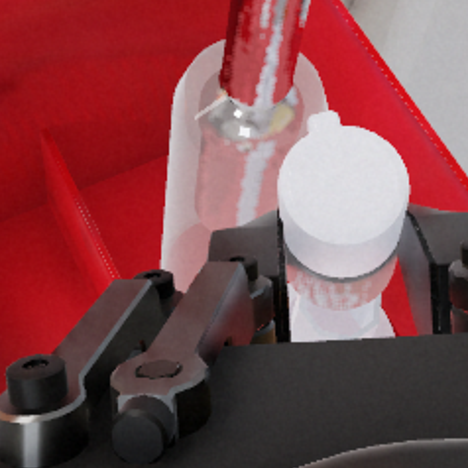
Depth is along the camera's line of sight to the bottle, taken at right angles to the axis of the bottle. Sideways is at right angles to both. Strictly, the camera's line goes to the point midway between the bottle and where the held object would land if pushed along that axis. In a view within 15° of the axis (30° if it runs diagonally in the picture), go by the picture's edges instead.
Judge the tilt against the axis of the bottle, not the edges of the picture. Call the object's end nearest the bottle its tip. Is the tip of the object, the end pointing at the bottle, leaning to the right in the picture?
Yes

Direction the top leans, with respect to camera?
Toward the camera.

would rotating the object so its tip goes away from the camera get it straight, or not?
no

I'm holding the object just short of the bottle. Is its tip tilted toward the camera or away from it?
Away from the camera.

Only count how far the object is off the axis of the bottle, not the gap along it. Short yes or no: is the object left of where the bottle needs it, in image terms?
Yes

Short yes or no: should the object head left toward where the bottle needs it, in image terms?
No
